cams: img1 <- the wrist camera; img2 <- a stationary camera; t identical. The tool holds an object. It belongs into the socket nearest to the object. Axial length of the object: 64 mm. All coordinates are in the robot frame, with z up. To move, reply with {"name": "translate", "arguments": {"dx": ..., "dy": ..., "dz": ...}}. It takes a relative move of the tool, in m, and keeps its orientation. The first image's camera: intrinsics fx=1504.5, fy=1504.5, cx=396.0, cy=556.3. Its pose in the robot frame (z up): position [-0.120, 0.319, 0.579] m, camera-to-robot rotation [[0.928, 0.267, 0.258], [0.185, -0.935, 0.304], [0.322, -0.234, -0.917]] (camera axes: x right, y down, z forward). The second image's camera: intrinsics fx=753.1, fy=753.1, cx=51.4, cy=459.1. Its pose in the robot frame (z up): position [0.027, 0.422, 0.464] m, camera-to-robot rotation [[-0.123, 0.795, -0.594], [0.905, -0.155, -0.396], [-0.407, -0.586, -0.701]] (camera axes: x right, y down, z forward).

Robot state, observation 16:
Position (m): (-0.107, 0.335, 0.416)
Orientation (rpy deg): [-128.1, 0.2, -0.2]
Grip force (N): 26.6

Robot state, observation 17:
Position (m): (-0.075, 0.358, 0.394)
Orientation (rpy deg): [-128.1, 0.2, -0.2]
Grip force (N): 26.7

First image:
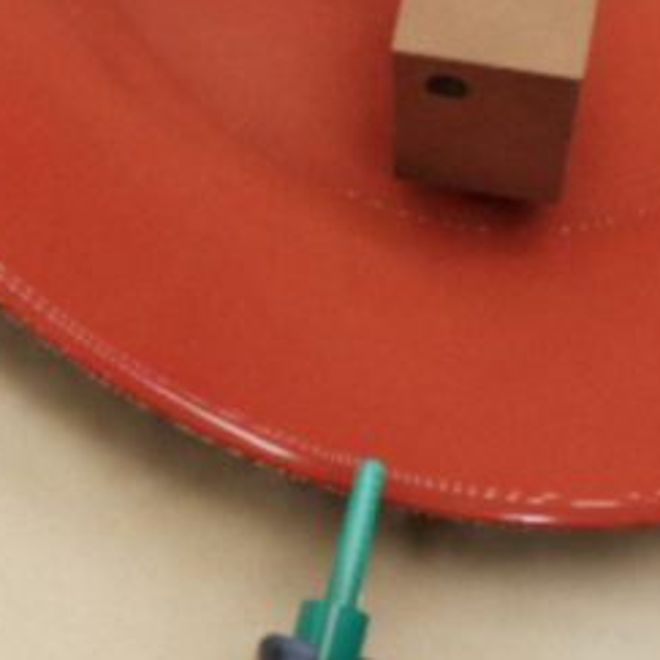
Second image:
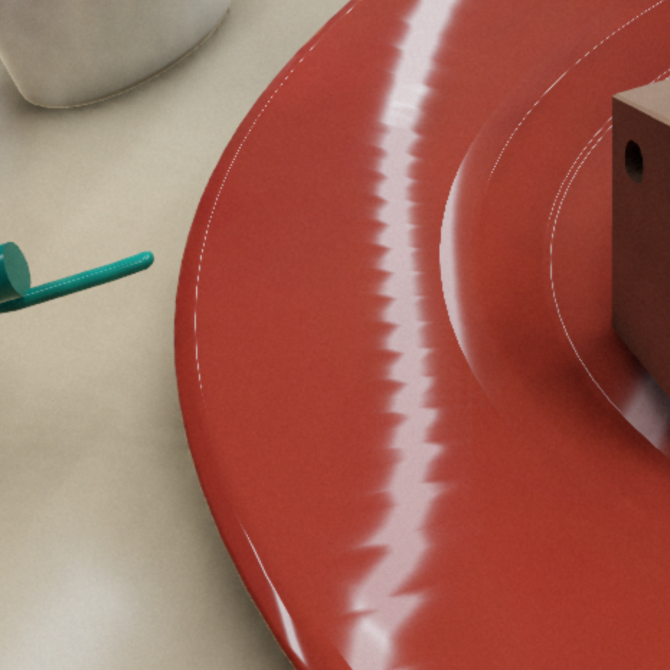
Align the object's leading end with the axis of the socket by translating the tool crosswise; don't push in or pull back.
{"name": "translate", "arguments": {"dx": 0.001, "dy": 0.000, "dz": -0.005}}
